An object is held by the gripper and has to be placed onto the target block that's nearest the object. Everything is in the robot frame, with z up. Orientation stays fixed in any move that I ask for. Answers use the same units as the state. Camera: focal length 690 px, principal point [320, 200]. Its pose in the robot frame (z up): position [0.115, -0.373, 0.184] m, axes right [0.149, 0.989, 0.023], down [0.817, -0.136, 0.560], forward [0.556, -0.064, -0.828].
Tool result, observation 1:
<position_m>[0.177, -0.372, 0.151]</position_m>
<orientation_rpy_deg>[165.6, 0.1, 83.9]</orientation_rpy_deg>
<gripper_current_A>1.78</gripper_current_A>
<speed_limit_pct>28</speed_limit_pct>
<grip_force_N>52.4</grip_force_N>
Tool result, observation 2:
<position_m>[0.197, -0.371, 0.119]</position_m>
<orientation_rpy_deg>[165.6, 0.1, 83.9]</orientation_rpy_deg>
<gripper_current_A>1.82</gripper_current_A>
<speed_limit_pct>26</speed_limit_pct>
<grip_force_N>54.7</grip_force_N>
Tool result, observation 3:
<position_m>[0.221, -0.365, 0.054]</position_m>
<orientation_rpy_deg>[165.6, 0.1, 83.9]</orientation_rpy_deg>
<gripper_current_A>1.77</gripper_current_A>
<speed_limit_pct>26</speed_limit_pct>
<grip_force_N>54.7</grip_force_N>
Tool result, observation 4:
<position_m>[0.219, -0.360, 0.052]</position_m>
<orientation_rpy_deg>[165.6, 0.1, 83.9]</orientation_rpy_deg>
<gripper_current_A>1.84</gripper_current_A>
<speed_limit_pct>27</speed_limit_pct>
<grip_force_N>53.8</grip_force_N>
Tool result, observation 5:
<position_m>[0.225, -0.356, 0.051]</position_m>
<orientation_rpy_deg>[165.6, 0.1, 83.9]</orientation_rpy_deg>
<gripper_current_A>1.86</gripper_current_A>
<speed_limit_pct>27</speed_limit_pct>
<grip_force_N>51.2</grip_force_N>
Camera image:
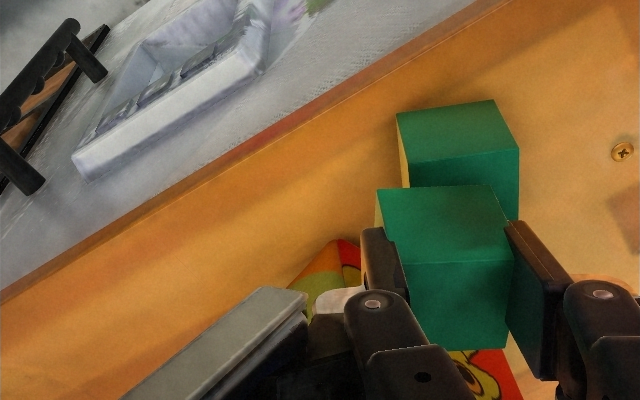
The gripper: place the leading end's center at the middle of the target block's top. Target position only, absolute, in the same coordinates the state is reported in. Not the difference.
[0.223, -0.345, 0.043]

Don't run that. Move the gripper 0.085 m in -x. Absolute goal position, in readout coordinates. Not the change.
[0.140, -0.356, 0.051]
